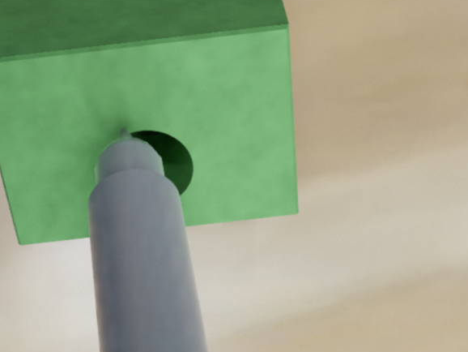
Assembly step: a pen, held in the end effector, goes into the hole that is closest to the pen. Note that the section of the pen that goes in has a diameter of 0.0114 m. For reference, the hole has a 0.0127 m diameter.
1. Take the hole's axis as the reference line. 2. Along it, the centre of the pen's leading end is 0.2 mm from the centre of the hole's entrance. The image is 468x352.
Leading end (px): (123, 131)
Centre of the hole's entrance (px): (147, 169)
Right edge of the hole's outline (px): (193, 169)
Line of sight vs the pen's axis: 37.1°
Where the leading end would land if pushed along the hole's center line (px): (123, 130)

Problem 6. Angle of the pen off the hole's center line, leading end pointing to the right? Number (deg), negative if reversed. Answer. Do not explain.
-4.7

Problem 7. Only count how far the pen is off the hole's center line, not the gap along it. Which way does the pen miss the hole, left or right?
left

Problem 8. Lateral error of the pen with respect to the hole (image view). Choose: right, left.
Left

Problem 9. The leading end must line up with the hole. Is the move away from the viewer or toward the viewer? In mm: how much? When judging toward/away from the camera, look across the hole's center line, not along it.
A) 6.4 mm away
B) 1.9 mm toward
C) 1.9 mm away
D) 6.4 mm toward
A

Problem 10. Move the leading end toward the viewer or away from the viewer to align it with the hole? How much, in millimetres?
6.4 mm away

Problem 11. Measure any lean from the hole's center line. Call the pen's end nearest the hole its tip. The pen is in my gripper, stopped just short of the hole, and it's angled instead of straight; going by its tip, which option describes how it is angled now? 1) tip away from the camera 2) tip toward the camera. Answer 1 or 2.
2

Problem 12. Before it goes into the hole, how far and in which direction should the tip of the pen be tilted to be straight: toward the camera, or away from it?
4.8° away from the camera
